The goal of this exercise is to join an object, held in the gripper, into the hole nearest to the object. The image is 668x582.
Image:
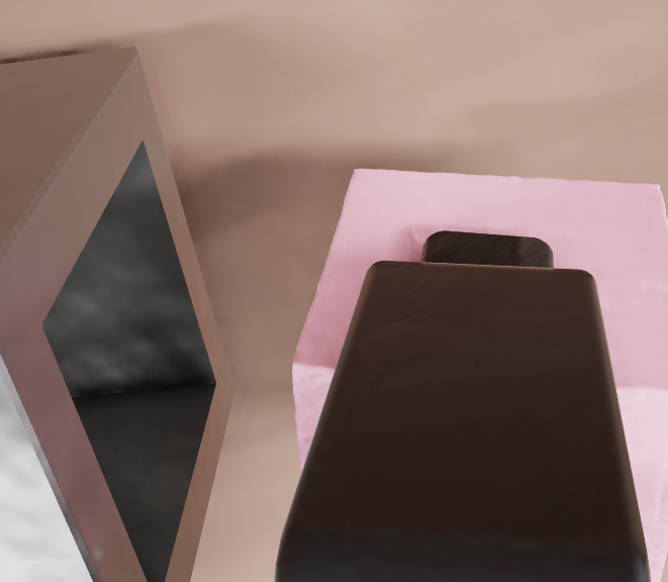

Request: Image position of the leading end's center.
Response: [331, 381]
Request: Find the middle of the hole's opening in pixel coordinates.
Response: [149, 360]
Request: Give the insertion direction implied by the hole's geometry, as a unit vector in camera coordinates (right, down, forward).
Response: [-0.99, 0.10, 0.10]
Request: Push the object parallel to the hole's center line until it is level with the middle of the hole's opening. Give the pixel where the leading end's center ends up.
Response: [168, 397]
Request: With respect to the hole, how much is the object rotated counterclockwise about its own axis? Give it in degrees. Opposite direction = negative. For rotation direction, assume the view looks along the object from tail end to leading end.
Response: 2
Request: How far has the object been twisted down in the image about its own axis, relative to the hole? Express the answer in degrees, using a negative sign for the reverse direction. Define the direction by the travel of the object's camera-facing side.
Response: 2
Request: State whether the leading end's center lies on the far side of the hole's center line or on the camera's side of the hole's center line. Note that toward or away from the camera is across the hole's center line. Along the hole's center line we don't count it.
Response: Far side
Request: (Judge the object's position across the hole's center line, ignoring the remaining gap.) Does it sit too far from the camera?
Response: Yes.
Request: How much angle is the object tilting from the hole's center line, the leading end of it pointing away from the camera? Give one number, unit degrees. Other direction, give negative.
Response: 0
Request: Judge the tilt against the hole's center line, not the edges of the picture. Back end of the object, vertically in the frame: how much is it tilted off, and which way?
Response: 9°, down
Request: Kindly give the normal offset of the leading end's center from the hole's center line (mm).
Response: 11.9 mm
